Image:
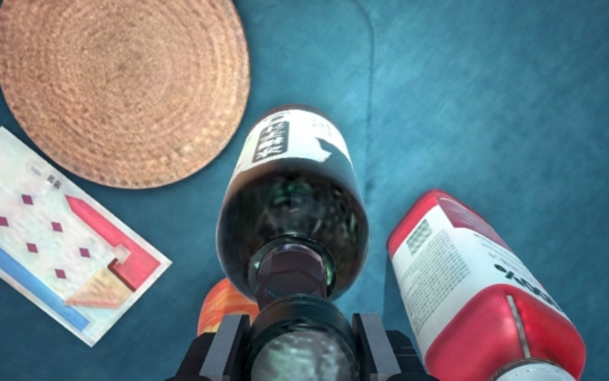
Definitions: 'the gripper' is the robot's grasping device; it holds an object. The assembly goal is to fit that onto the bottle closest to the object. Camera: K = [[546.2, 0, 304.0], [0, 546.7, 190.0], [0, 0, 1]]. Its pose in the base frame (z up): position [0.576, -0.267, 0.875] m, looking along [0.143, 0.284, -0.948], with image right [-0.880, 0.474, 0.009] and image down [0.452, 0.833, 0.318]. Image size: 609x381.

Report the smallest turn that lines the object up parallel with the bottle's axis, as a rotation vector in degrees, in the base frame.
[-8, 5, 0]

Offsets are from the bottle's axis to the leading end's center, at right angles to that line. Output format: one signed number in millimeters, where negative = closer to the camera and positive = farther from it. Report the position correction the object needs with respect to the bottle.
4.4

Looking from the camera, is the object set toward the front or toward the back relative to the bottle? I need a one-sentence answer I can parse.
It is set toward the front.

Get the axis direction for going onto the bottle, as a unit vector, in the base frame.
[0.00, 0.00, -1.00]

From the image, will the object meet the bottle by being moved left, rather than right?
Yes

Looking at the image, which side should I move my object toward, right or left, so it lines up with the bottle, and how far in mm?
Left, 2.9 mm

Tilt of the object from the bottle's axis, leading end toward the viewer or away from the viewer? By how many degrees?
away, 9°

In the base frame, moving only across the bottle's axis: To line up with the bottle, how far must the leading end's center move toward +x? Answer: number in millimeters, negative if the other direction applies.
4.7

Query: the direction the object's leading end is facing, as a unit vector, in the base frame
[0.08, 0.14, -0.99]

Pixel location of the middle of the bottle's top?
(291, 300)

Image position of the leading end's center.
(300, 344)

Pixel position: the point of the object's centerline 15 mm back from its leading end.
(301, 371)

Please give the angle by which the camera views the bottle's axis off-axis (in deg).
30°

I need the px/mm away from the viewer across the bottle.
2.7

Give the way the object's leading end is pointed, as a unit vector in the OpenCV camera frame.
[-0.01, -0.16, 0.99]

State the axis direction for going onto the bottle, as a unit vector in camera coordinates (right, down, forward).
[-0.01, -0.32, 0.95]

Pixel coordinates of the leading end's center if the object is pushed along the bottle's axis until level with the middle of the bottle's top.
(300, 288)

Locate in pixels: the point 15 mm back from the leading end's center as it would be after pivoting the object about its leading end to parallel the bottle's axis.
(301, 379)

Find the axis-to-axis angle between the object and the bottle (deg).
9°
